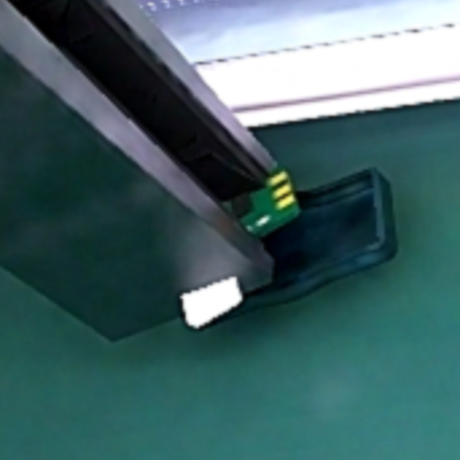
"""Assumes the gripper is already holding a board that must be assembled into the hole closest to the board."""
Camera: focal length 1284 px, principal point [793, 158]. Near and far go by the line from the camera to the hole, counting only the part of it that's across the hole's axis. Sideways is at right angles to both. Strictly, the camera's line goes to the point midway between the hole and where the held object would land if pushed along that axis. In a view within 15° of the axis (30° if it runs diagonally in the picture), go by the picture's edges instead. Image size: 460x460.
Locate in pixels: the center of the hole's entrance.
[280, 241]
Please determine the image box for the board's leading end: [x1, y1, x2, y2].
[111, 168, 301, 317]
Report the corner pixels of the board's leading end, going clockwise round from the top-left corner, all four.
[111, 267], [286, 168], [301, 214], [121, 317]
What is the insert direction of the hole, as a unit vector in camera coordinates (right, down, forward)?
[0.22, 0.52, 0.83]
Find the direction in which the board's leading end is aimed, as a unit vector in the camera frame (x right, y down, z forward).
[0.25, 0.62, 0.75]
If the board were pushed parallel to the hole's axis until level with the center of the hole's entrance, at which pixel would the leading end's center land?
[232, 261]
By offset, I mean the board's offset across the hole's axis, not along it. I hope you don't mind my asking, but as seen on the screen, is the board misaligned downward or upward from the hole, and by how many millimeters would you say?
Downward, 6.6 mm
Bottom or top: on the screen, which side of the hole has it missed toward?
bottom
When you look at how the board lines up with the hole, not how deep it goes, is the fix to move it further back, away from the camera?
No
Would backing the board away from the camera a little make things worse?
Yes
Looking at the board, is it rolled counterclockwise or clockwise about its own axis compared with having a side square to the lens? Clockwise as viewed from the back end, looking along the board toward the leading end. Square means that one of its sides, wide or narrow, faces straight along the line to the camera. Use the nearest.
clockwise
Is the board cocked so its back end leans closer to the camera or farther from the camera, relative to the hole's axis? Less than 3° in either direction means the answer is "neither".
farther
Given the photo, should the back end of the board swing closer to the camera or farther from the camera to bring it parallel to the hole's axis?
closer
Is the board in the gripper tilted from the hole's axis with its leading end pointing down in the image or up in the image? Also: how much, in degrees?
down, 5°
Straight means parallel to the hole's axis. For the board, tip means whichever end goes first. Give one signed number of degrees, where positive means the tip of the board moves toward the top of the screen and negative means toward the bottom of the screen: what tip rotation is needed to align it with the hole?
5
